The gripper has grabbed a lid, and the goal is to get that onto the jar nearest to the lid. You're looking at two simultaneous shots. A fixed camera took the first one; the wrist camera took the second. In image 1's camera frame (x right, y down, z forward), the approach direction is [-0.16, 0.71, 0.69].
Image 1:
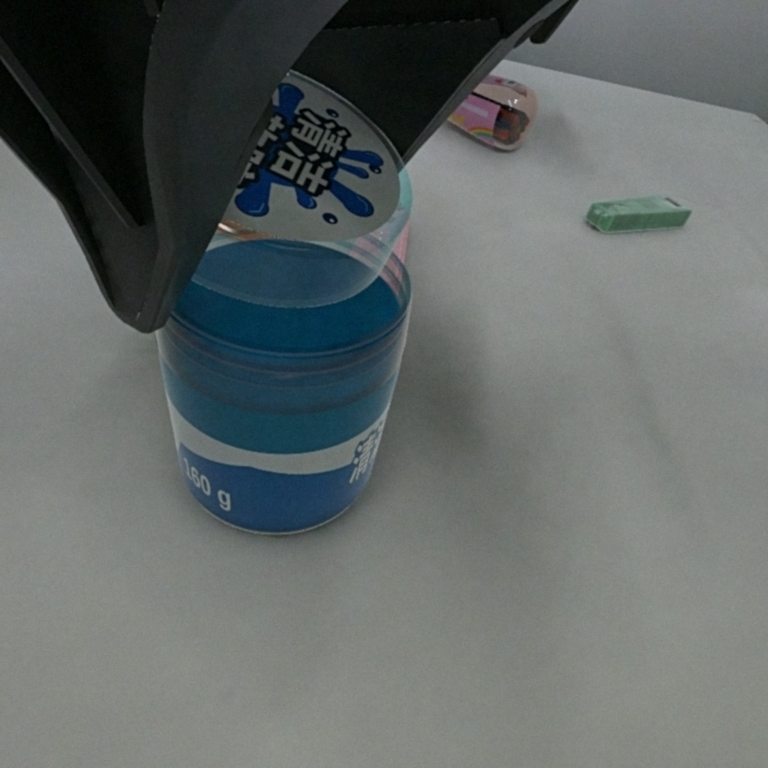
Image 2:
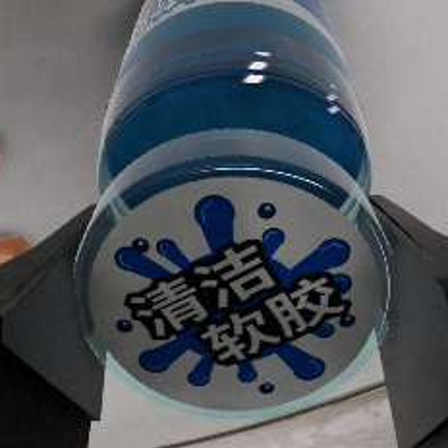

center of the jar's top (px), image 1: [288, 268]
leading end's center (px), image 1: [262, 199]
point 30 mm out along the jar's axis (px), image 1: [294, 146]
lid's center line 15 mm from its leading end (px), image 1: [277, 145]
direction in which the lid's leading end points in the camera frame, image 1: [-0.39, 0.52, 0.76]
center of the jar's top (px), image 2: [235, 194]
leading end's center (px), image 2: [234, 268]
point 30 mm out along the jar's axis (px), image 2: [237, 298]
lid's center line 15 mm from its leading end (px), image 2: [235, 307]
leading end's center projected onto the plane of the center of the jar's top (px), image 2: [233, 224]
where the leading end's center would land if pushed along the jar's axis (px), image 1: [262, 251]

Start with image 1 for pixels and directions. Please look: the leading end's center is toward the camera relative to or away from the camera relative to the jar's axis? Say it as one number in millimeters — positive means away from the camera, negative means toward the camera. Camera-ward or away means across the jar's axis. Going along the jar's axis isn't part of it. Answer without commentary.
7.2

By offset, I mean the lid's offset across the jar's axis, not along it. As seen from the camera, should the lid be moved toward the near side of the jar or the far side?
near

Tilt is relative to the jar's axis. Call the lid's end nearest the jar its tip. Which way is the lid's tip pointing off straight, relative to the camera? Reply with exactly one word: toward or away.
away

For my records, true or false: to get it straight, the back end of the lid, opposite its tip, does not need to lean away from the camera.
False

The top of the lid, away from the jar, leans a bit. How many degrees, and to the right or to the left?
12° to the right

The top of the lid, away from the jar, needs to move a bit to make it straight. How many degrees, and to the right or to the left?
12° to the left

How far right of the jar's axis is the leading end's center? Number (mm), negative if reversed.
-6.7

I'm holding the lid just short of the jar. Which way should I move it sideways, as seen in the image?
Right.

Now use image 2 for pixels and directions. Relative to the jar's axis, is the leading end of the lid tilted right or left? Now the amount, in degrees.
0°
